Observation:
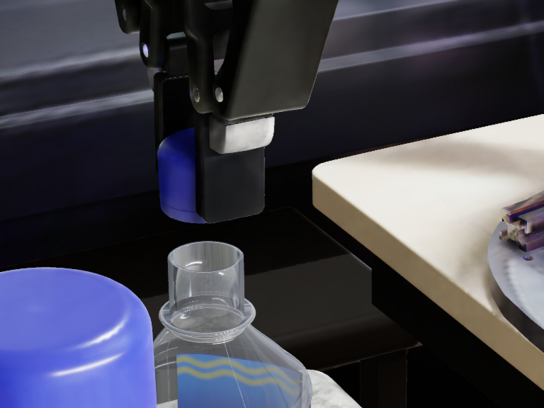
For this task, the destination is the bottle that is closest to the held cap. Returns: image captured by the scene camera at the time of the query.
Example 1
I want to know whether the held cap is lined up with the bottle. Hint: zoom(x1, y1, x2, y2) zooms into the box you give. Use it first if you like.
zoom(140, 160, 310, 330)
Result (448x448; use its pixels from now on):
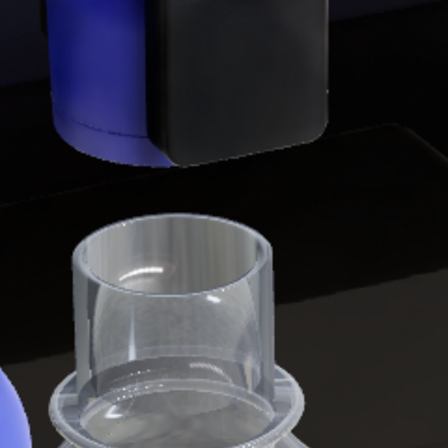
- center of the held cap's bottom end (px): (175, 113)
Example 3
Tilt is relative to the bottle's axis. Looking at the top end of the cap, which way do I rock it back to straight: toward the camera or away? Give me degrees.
Away from the camera, 1.6°
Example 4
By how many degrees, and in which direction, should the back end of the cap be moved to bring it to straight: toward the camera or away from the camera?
1.6°, away from the camera
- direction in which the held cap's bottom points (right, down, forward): [0.05, 0.90, 0.43]
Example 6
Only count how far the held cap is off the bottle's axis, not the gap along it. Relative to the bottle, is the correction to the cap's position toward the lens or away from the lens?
Toward the lens
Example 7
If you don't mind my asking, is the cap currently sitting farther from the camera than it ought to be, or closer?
farther
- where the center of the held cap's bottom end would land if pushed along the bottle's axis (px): (179, 250)
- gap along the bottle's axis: 18.9 mm
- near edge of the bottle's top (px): (173, 300)
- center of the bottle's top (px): (172, 255)
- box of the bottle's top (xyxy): [72, 213, 272, 299]
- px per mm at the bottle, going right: 8.0
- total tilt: 2.6°
